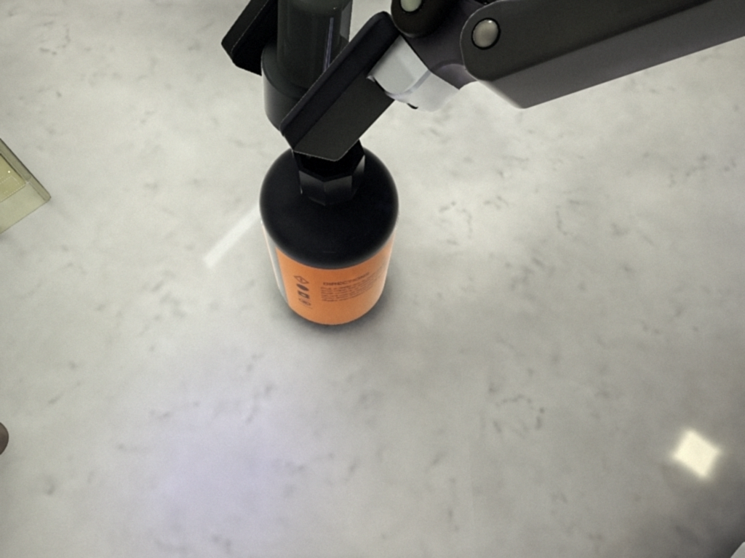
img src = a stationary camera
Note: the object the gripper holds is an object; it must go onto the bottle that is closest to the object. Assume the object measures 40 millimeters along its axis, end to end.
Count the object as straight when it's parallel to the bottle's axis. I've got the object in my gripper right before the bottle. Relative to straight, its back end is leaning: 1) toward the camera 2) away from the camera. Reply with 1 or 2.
2

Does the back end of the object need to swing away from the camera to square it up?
No

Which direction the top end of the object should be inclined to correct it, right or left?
It should be inclined to the left.

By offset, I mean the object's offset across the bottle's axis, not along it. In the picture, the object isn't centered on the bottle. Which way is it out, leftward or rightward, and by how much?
Leftward, 4.5 mm

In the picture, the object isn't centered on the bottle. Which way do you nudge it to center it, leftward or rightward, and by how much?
Rightward, 4.5 mm

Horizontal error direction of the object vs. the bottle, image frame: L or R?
L

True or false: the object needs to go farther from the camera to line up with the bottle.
False

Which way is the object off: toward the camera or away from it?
Away from the camera, 11.8 mm.
